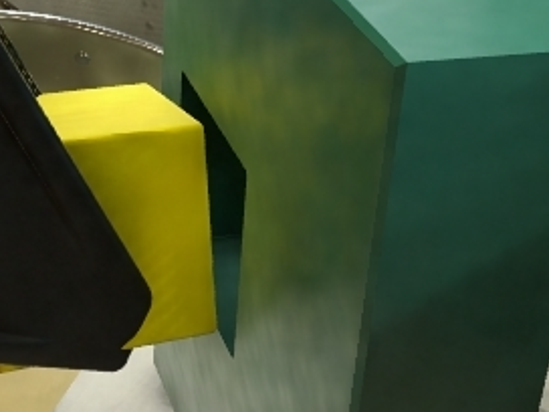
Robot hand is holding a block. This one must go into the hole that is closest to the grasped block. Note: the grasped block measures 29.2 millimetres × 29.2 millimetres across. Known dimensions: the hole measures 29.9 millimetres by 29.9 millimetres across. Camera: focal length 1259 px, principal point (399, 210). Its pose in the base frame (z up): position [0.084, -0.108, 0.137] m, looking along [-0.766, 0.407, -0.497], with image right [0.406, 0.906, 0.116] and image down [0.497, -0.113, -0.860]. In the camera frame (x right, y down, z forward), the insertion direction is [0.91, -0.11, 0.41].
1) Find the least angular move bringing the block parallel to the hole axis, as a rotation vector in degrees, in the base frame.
[-2, 0, 0]

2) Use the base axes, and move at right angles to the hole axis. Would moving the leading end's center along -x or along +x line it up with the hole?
+x

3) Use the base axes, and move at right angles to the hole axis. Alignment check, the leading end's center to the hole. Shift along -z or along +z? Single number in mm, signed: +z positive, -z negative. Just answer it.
0.2

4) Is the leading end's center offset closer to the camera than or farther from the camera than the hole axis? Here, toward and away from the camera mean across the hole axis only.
Farther

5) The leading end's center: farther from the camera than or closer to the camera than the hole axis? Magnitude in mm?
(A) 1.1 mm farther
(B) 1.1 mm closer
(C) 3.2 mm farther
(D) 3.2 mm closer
C

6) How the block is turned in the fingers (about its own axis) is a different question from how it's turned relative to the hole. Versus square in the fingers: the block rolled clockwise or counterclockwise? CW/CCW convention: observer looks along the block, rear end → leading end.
Counterclockwise

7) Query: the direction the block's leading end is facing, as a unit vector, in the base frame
[-0.01, 1.00, 0.03]

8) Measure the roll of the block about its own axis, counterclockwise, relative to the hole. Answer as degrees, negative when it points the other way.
15
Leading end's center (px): (181, 202)
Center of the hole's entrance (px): (207, 211)
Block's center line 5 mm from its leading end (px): (147, 207)
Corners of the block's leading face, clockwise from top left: (148, 82), (204, 123), (218, 334), (162, 267)
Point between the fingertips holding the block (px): (108, 269)
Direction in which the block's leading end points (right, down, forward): [0.91, -0.14, 0.40]
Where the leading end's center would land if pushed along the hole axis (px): (199, 200)
